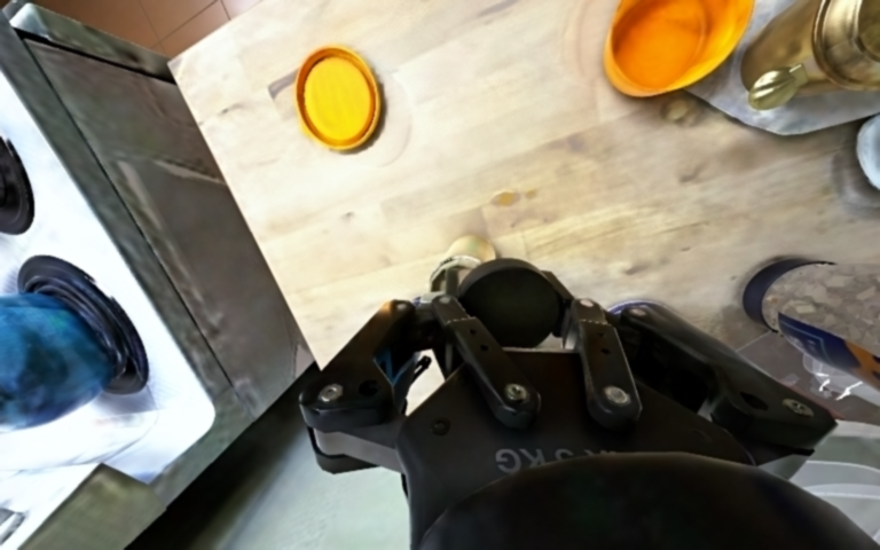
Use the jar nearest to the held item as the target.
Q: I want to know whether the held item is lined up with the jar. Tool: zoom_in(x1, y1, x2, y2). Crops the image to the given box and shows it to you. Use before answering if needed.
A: zoom_in(420, 180, 650, 410)
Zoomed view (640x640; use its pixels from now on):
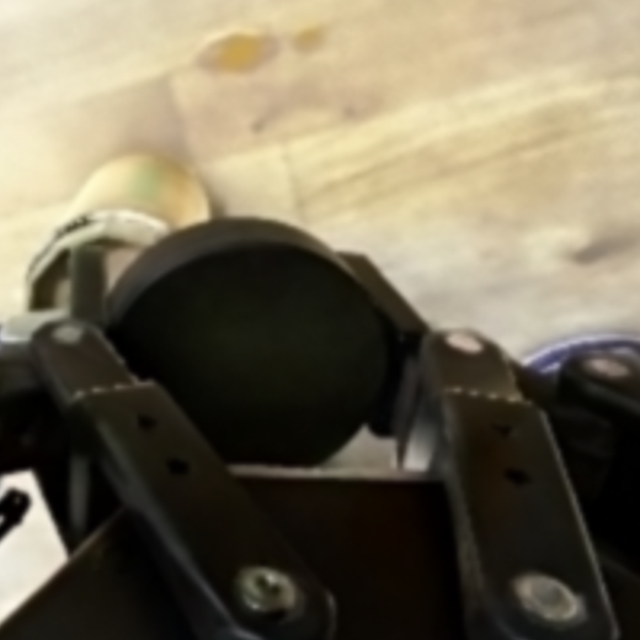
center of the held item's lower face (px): (230, 340)
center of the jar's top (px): (112, 321)
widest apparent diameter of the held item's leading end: 271 px
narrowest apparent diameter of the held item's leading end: 231 px
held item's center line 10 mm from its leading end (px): (239, 367)
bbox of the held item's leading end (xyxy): [97, 216, 366, 449]
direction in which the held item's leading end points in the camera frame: [0.04, -0.38, 0.92]
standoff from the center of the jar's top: 29 mm
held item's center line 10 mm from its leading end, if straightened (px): (231, 363)
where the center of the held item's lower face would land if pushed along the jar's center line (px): (226, 288)
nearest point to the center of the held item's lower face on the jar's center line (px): (95, 376)
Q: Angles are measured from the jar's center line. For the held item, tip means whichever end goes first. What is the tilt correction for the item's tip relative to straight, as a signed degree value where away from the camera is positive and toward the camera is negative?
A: +4°
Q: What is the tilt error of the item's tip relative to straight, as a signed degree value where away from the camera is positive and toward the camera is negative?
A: -4°
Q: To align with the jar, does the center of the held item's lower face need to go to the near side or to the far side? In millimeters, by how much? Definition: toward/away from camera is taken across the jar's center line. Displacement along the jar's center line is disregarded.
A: far side, 12 mm
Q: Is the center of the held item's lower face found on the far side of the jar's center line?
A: no
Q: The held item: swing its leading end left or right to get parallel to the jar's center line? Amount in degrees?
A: right, 9°
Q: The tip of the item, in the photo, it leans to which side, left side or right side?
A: left
